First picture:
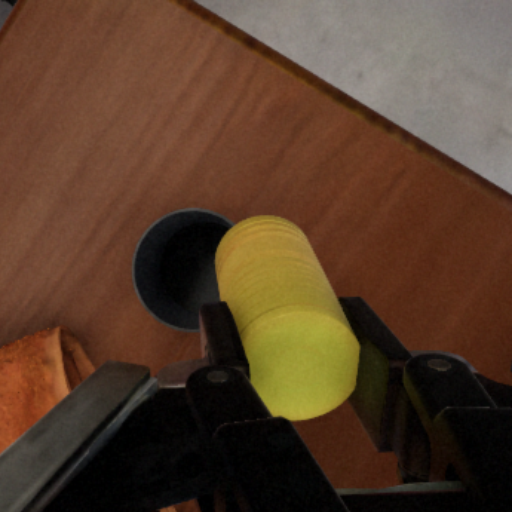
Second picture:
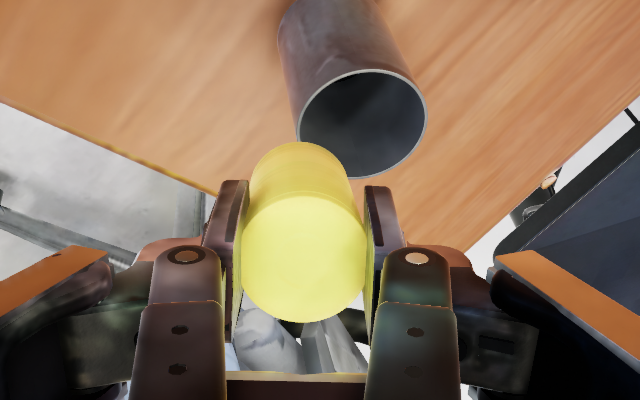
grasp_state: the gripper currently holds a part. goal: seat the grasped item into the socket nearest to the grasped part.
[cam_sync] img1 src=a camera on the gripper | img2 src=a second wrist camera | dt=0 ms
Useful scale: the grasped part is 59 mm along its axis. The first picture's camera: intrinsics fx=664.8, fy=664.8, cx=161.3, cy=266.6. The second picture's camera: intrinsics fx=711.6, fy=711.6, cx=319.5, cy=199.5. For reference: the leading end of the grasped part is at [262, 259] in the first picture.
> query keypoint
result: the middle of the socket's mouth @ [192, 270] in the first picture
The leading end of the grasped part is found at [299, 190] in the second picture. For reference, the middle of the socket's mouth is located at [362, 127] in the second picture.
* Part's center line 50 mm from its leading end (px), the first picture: [291, 347]
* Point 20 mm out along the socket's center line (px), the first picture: [186, 271]
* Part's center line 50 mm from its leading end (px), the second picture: [302, 247]
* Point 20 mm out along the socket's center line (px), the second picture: [375, 165]
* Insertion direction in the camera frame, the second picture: [-0.15, -0.65, 0.74]
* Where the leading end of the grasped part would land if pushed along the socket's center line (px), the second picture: [288, 139]
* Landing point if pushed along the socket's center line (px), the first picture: [262, 259]

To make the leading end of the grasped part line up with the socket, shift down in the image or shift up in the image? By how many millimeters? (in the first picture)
Down, 3.7 mm

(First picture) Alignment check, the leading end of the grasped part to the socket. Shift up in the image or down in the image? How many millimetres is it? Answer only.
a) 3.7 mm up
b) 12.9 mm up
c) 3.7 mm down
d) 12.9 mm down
c

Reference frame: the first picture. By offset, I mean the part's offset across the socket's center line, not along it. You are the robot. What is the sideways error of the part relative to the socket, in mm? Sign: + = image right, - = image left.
+24.2 mm

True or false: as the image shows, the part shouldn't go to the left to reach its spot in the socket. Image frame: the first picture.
False

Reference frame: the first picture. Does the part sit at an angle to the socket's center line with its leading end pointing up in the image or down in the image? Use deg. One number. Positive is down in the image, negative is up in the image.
-25

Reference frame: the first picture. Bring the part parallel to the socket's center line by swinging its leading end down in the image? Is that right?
Yes

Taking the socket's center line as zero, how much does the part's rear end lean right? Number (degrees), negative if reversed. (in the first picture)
7

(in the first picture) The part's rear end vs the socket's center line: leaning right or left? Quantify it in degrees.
Right, 7°
